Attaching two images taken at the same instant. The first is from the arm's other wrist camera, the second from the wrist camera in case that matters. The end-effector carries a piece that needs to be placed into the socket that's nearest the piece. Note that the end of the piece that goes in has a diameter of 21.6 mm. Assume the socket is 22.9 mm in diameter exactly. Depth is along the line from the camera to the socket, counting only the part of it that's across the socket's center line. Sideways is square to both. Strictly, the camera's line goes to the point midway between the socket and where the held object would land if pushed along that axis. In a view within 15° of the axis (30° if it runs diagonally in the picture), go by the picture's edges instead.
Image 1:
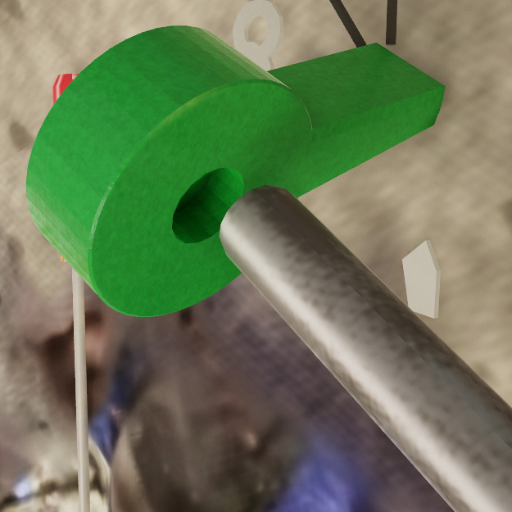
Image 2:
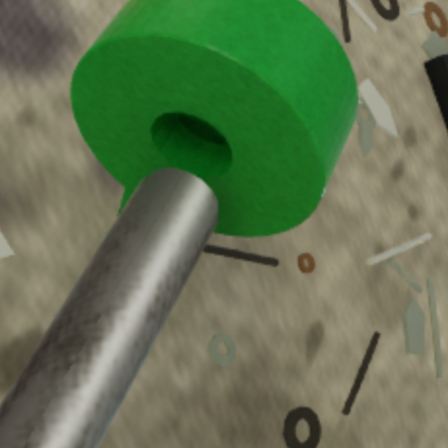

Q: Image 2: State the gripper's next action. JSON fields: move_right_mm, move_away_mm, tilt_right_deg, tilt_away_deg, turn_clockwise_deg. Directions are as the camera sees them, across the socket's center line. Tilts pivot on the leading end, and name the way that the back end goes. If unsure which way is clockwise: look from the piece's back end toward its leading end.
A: {"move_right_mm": -4.6, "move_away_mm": -2.8, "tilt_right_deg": 0, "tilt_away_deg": 6, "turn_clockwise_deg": 0}
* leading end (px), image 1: (253, 218)
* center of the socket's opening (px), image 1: (208, 206)
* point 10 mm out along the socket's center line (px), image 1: (233, 228)
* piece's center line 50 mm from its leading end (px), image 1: (385, 355)
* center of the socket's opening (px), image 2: (191, 145)
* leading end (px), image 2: (181, 197)
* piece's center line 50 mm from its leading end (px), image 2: (91, 353)
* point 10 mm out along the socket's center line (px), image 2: (174, 172)
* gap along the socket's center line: 13.6 mm
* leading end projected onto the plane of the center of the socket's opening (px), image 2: (203, 160)
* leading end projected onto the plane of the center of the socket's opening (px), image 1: (219, 188)
